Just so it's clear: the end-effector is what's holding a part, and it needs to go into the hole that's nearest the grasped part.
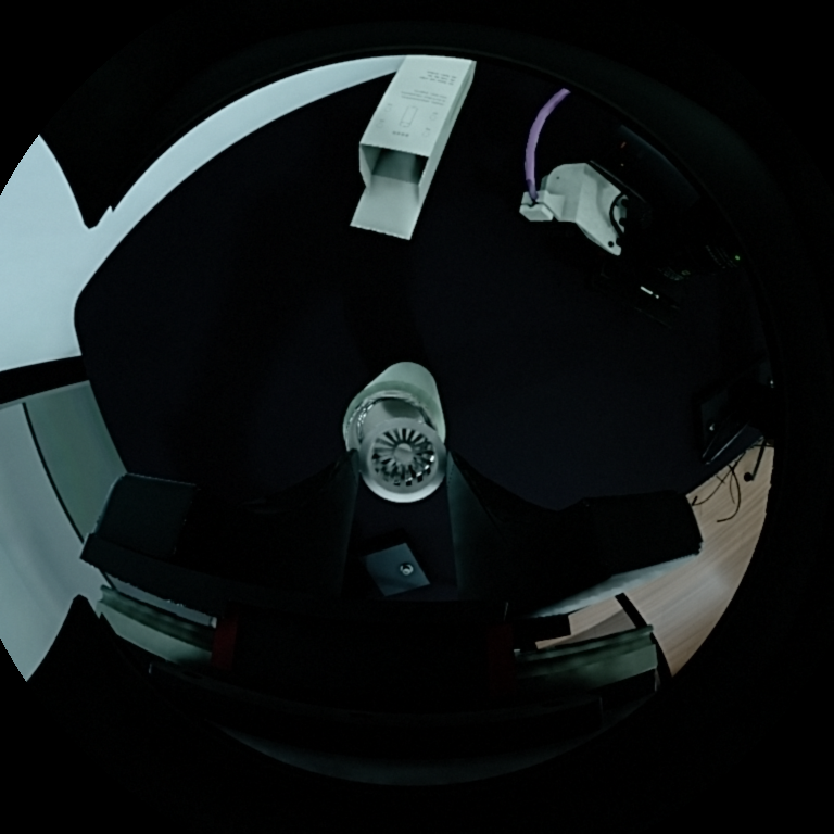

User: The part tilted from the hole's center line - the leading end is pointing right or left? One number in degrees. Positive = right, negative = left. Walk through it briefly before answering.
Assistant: Leading end at (403, 450)
10 mm back along its center line: (403, 457)
If it were straight, that would be at (402, 457)
The difference has a component of 0.3 px right
At about 2.05 px/mm, that's 0.3 / 2.05 = 0.1 mm
Its rear end leans asin(0.1 / 10) = 1° that way, so its leading end points left
=> -1

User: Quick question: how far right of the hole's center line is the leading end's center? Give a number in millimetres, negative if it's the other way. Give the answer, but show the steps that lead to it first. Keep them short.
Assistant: Leading end at (403, 450), hole at (390, 441)
Gap along the axis ≈ 6.8 mm
Pushed straight in, it lands at (404, 446)
Its miss has a component of 14.9 px right
Scale that way ≈ 1.86 px/mm
Offset = 14.9 / 1.86 = 8.0 mm
=> 8.0
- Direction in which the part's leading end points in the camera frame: [0.00, -0.23, 0.97]
